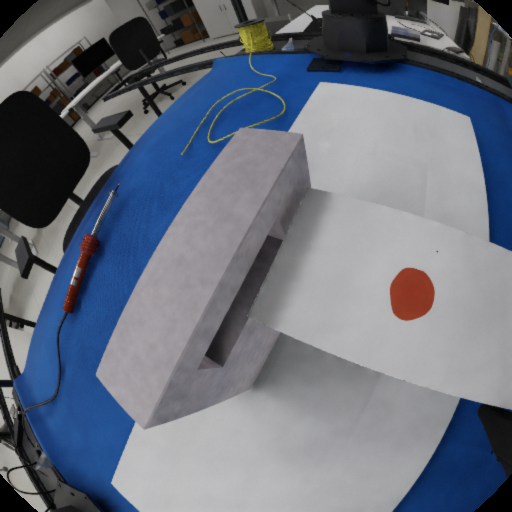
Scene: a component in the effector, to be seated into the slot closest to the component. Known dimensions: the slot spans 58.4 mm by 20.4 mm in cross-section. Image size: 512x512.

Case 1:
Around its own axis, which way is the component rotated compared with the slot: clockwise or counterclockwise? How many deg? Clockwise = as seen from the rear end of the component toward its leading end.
1 degree counterclockwise
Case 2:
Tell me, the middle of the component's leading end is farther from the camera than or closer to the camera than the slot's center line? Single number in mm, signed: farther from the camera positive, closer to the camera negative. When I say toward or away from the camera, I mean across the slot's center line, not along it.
7.9
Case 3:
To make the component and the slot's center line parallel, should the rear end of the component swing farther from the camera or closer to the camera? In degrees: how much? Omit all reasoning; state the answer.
3 degrees farther
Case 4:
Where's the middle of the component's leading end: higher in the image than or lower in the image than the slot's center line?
Higher
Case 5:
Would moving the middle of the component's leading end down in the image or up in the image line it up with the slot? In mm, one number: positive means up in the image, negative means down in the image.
-20.1
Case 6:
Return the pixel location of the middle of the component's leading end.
[285, 254]
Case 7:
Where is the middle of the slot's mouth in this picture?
[248, 297]
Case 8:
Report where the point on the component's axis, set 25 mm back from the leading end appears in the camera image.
[347, 275]
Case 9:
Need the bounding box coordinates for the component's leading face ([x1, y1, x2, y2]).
[246, 187, 312, 322]
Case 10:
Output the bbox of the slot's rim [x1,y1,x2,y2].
[196, 215, 287, 369]
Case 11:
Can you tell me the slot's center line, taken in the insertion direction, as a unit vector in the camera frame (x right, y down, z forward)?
[-0.85, -0.33, 0.41]
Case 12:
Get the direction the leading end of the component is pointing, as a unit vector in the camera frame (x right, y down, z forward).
[-0.84, -0.29, 0.46]
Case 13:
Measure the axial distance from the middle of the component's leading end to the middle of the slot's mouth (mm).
4.0
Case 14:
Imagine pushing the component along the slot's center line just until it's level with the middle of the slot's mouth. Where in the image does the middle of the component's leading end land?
[276, 251]
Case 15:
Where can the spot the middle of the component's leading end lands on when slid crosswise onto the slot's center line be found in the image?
[257, 302]
